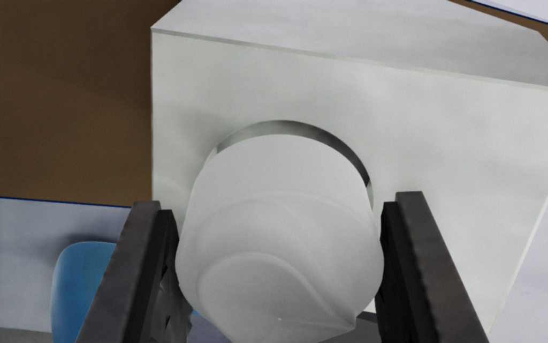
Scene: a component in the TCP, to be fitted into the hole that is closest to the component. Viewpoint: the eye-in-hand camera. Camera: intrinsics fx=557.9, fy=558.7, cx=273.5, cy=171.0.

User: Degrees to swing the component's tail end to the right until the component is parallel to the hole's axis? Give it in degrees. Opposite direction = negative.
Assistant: -9
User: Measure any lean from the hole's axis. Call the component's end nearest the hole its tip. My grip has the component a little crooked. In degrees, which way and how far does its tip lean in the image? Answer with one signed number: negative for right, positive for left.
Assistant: 9°
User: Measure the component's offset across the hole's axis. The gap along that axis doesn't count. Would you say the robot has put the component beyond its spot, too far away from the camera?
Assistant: No
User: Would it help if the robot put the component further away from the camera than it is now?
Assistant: Yes
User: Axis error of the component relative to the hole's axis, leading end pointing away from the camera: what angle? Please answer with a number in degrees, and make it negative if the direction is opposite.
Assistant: -3
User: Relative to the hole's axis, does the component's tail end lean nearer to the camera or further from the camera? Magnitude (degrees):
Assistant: further, 3°
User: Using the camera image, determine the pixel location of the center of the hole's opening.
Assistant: (284, 199)
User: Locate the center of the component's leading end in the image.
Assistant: (279, 210)
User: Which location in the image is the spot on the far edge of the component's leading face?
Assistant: (264, 272)
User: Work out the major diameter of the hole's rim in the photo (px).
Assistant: 175 px
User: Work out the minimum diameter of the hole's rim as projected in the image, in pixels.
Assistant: 145 px
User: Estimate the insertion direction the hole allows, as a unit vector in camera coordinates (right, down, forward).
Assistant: [0.14, -0.50, 0.86]
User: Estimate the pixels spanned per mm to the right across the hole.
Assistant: 5.0
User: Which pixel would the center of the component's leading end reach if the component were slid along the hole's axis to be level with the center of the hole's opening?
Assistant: (286, 177)
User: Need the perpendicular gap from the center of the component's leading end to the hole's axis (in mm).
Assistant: 5 mm
